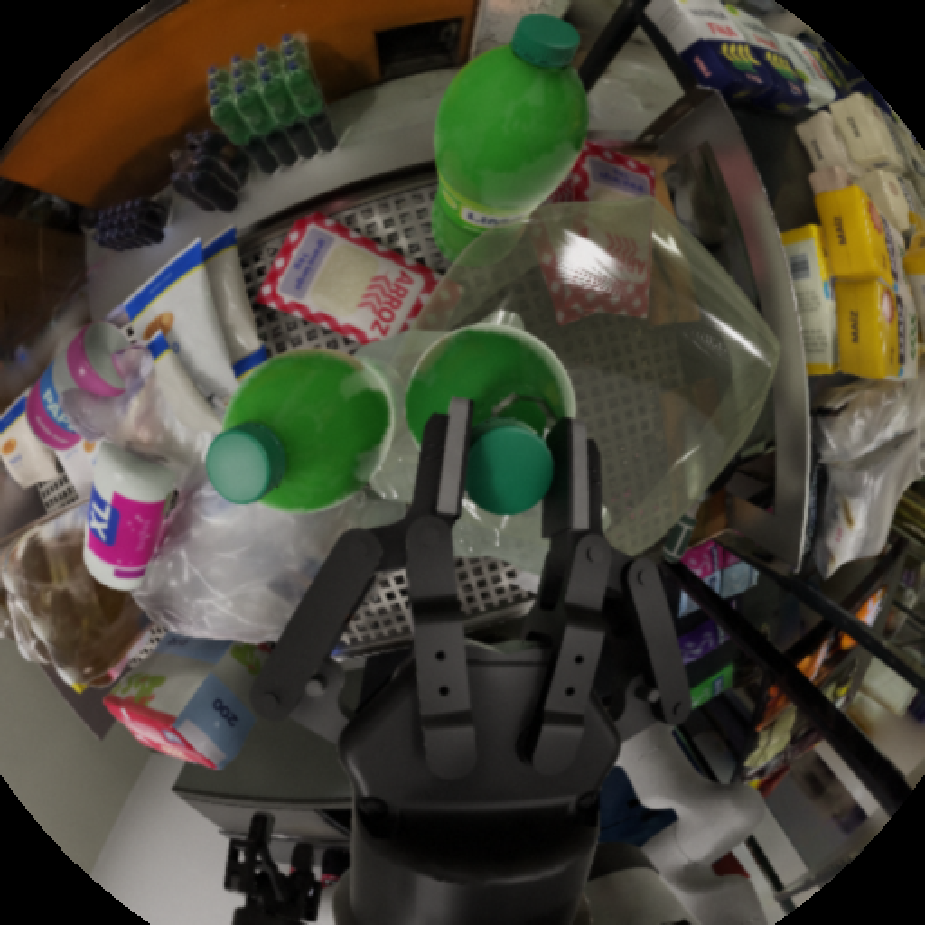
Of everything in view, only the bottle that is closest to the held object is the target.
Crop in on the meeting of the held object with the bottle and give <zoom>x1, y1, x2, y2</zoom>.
<zoom>420, 340, 640, 560</zoom>
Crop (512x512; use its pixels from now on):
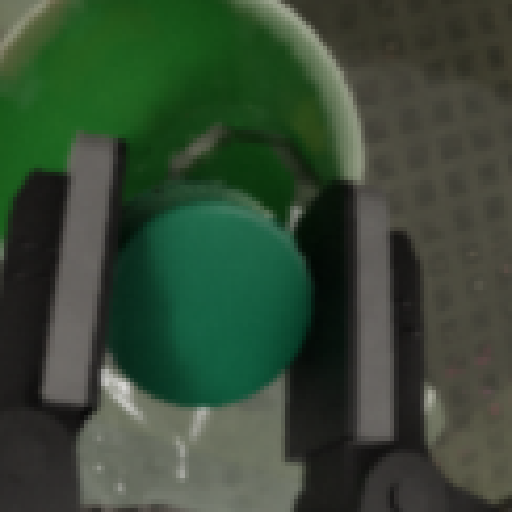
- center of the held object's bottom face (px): (190, 279)
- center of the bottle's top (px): (251, 209)
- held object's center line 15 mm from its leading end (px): (207, 307)
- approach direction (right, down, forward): [-0.09, -0.23, 0.97]
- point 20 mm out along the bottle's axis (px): (286, 232)
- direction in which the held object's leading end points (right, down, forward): [-0.07, -0.26, 0.96]
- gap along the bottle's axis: 4.9 mm
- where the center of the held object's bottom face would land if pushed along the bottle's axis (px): (184, 272)
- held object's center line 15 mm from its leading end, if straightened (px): (209, 304)

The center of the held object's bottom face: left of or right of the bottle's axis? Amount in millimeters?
left, 10.6 mm

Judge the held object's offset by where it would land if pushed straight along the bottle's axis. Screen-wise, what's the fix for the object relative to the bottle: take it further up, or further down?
Take it further up on the screen.

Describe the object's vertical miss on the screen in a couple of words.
Too far down
